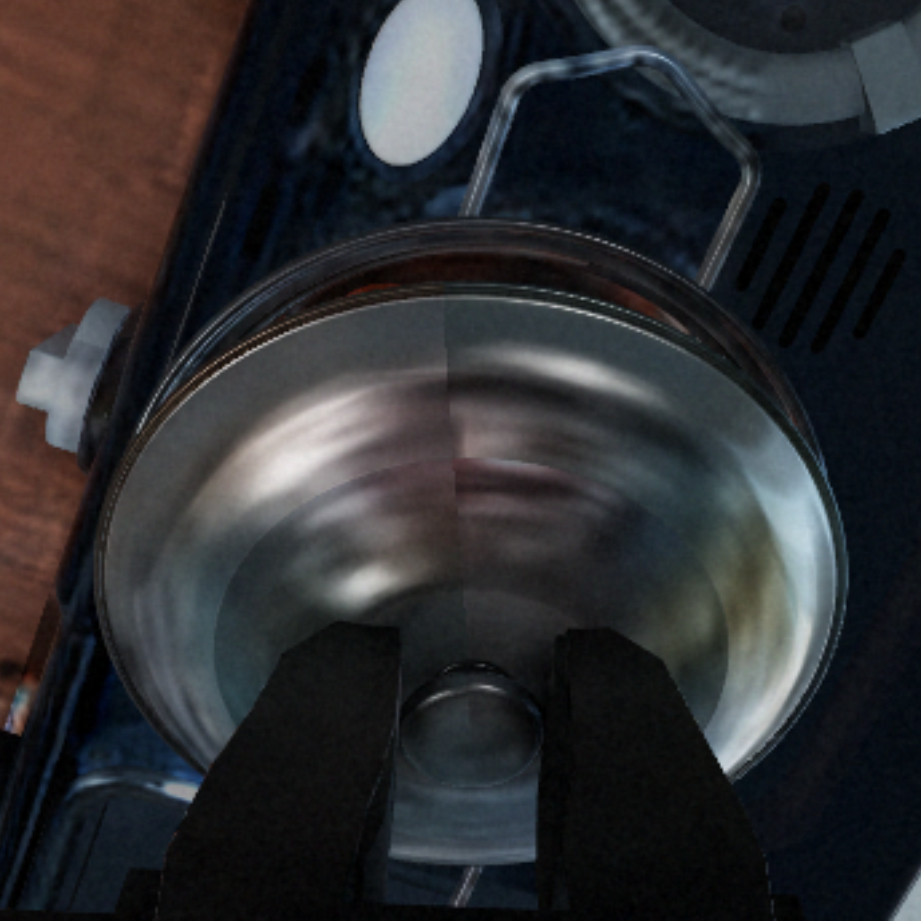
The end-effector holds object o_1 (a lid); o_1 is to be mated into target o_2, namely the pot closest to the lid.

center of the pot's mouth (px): [478, 572]
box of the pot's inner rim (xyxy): [124, 232, 820, 857]
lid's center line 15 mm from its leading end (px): [472, 690]
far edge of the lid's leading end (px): [484, 851]
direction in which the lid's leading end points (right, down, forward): [-0.03, -0.53, 0.85]
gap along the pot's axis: 0.0139 m
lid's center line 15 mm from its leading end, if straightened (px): [476, 668]
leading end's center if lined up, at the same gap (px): [480, 621]
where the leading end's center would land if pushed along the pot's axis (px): [473, 559]

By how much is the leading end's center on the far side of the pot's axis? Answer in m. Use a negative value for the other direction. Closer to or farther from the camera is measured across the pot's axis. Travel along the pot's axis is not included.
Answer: -0.0021

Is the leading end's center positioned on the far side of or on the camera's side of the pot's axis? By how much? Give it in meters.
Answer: 0.0021 m to the camera's side

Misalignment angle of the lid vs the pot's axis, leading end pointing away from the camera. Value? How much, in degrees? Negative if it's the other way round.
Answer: -12.5

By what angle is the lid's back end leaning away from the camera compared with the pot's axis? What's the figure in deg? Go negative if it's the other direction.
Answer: 12.5

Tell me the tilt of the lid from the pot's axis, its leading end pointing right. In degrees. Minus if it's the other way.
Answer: 2.0
